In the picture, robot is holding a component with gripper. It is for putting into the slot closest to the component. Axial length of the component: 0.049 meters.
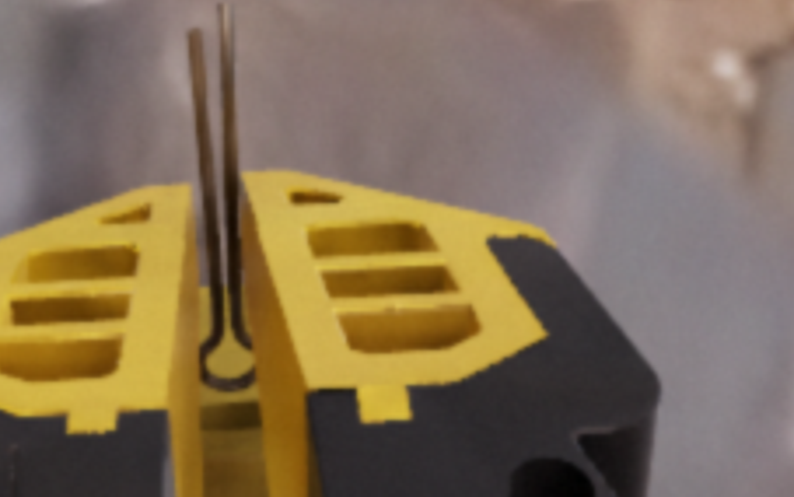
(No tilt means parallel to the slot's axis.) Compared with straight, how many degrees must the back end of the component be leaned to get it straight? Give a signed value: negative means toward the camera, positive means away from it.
+9°
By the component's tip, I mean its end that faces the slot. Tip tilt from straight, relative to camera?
9° away from the camera.
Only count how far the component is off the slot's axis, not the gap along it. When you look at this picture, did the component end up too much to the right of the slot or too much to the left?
left
